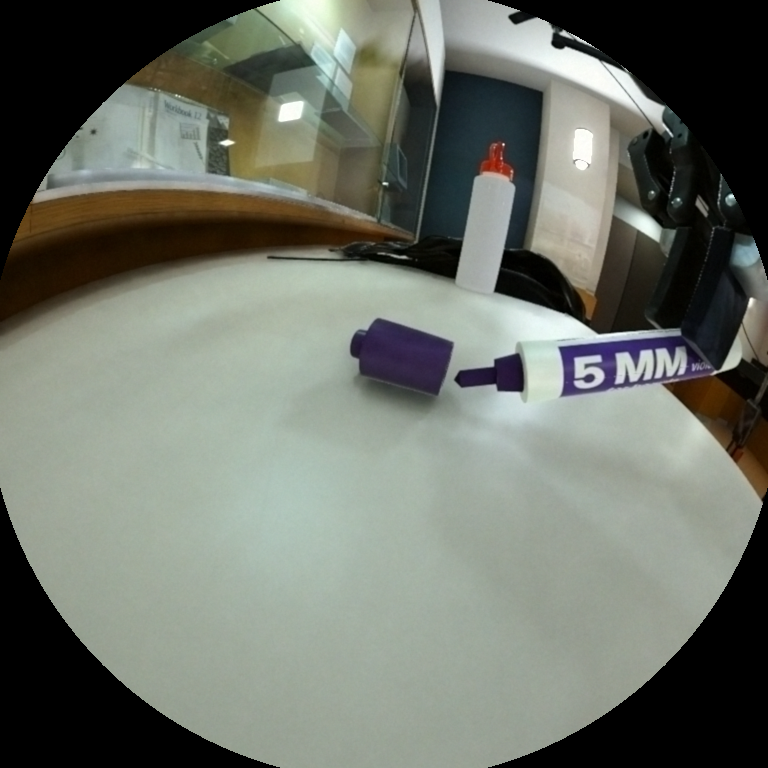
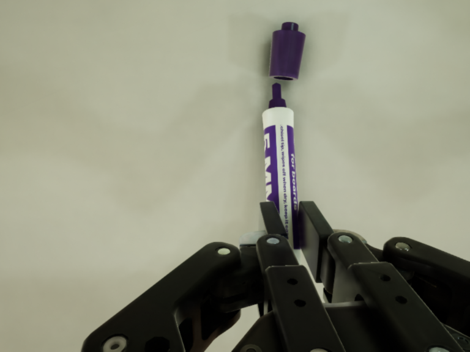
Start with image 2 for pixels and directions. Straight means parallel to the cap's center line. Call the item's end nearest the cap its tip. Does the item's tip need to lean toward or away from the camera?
It needs to lean toward the camera.
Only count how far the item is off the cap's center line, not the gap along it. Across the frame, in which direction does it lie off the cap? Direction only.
left
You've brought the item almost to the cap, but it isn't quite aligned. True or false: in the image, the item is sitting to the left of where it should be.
True
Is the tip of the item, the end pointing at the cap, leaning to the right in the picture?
No
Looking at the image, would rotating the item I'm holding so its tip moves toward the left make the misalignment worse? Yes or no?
Yes
